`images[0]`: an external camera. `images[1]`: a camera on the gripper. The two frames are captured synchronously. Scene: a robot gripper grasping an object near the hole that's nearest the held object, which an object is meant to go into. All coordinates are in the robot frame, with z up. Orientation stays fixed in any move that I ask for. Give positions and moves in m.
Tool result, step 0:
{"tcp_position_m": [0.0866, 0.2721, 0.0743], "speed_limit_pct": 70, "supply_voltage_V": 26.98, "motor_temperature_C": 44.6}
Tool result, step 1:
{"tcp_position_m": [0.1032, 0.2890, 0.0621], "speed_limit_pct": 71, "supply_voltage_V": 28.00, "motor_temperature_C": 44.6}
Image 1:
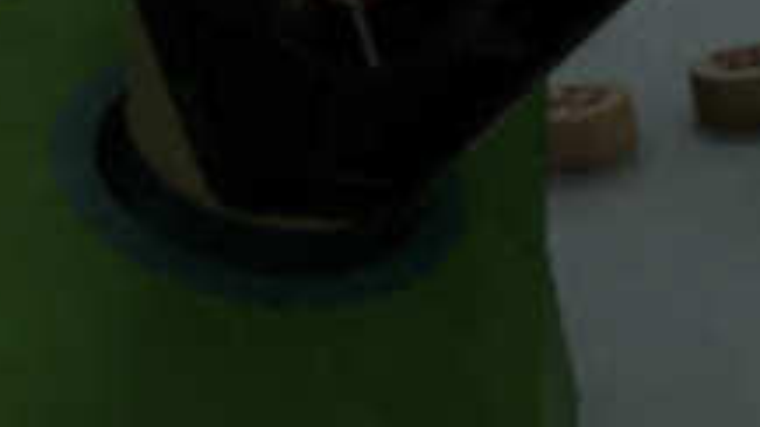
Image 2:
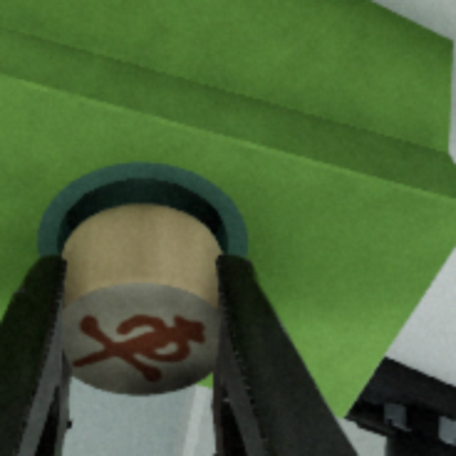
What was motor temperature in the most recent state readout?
44.6 C
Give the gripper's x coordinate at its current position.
0.1032
